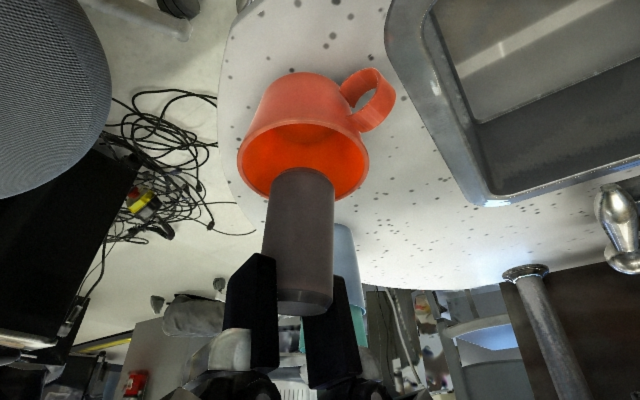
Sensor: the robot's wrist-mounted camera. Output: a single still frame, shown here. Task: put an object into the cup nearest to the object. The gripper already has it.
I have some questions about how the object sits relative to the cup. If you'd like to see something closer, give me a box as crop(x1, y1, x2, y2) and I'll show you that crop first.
crop(150, 50, 440, 340)
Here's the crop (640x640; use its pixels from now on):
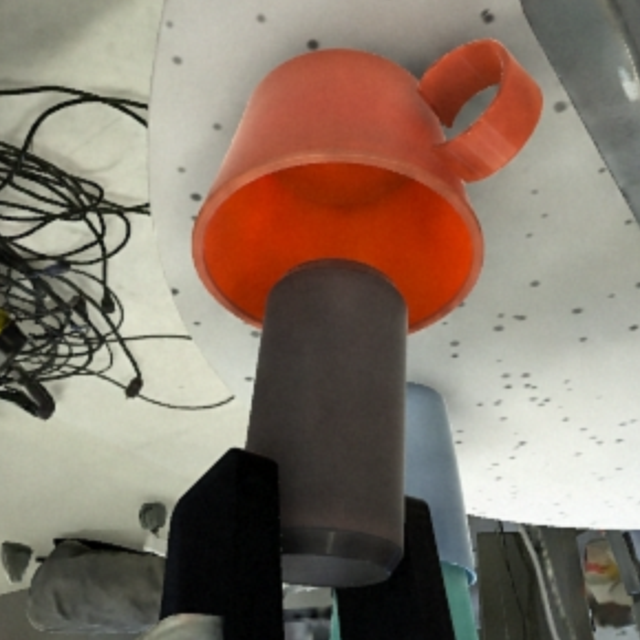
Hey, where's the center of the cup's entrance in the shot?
(339, 266)
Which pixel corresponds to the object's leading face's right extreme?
(400, 297)
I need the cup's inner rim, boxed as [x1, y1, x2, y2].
[202, 164, 473, 341]
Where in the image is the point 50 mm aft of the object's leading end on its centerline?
(318, 548)
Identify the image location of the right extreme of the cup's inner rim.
(471, 269)
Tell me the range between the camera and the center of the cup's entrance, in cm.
14.2 cm
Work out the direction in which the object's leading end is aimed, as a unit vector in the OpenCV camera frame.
[0.04, -0.86, 0.52]
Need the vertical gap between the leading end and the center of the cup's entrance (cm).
0.51 cm
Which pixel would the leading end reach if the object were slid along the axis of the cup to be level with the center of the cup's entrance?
(338, 273)
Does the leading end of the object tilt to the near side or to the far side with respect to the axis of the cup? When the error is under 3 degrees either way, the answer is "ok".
near side
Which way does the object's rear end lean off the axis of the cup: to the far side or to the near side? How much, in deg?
far side, 4 degrees
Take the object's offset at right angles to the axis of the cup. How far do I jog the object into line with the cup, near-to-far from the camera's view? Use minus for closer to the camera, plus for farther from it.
-2.4 mm
